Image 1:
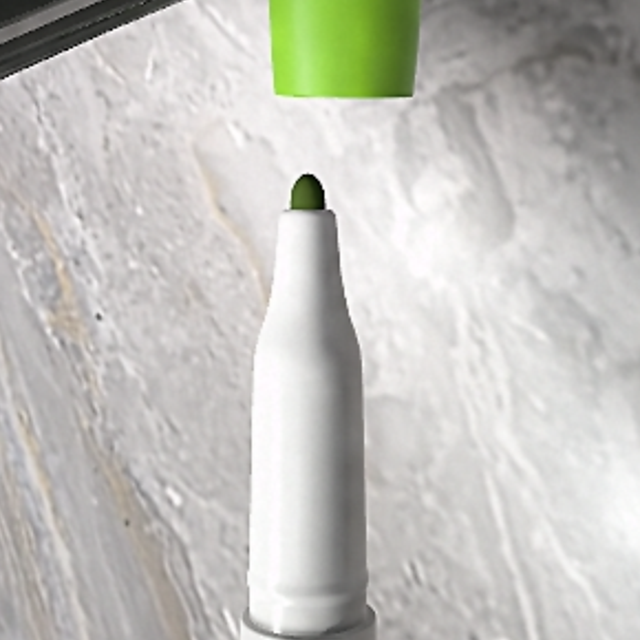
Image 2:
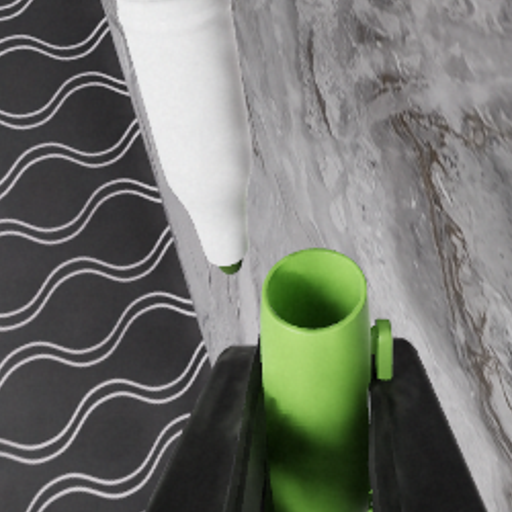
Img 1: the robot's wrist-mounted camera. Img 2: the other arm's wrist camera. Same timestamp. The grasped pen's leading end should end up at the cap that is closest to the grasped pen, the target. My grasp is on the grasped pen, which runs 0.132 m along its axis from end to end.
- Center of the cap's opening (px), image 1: x=343, y=95
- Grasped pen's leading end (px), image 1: x=307, y=172
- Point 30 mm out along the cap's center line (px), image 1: x=338, y=467
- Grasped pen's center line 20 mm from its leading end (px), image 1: x=308, y=447
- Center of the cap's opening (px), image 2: x=314, y=288
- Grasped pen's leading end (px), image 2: x=232, y=272
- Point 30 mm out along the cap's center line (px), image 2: x=306, y=38
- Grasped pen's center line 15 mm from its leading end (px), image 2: x=206, y=148
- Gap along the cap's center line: 5.3 mm
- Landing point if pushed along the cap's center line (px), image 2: x=236, y=310
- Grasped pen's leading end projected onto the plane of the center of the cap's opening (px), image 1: x=308, y=98
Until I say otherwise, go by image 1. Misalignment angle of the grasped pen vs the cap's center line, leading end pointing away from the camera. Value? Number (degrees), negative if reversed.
4.9
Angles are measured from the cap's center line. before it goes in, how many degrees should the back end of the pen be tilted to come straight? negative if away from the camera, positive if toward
-4.9°
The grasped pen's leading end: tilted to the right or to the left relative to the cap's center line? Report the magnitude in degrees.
0.8° left
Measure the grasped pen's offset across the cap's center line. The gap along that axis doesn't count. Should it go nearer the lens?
No
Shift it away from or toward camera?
Away
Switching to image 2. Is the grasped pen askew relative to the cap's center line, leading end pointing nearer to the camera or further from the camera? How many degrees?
1.4° nearer
